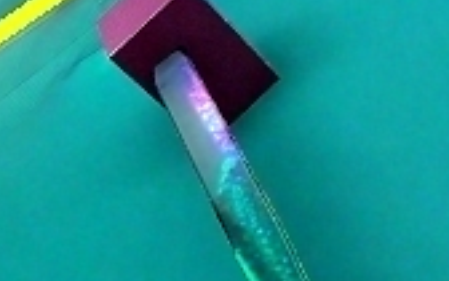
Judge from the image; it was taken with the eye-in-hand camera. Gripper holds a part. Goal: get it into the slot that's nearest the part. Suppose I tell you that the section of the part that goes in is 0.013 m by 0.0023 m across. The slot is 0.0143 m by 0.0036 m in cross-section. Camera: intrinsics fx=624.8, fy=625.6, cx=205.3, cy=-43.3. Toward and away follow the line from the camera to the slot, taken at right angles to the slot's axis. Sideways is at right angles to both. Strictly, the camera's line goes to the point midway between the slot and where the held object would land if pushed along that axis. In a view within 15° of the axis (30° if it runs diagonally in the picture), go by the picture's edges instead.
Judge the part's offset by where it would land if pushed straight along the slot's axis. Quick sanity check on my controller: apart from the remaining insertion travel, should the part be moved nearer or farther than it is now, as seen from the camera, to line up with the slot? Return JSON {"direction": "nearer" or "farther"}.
{"direction": "farther"}
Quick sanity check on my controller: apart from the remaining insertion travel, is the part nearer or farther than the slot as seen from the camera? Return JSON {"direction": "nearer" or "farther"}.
{"direction": "nearer"}
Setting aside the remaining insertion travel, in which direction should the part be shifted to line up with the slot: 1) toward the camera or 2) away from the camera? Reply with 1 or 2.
2
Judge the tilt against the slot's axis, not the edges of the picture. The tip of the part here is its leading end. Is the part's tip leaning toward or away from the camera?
It's leaning toward the camera.
